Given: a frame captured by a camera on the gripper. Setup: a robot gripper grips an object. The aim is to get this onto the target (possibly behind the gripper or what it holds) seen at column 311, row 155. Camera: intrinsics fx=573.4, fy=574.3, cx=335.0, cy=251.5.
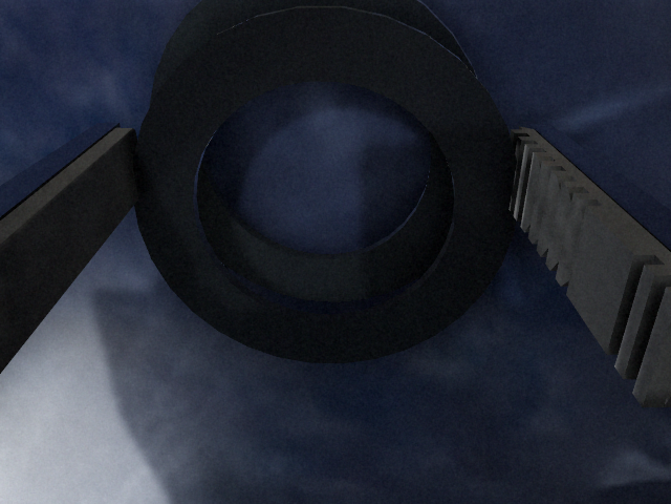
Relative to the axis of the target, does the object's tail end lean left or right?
Right
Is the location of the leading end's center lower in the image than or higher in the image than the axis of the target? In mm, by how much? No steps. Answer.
Lower, 5.4 mm
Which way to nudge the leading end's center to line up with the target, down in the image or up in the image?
Up
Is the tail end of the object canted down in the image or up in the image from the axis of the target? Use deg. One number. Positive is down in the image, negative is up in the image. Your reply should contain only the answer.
1
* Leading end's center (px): (324, 208)
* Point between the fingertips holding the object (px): (324, 160)
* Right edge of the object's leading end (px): (514, 211)
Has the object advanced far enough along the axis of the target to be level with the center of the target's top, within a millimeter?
No
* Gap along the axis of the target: 11.4 mm
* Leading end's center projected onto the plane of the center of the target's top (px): (337, 184)
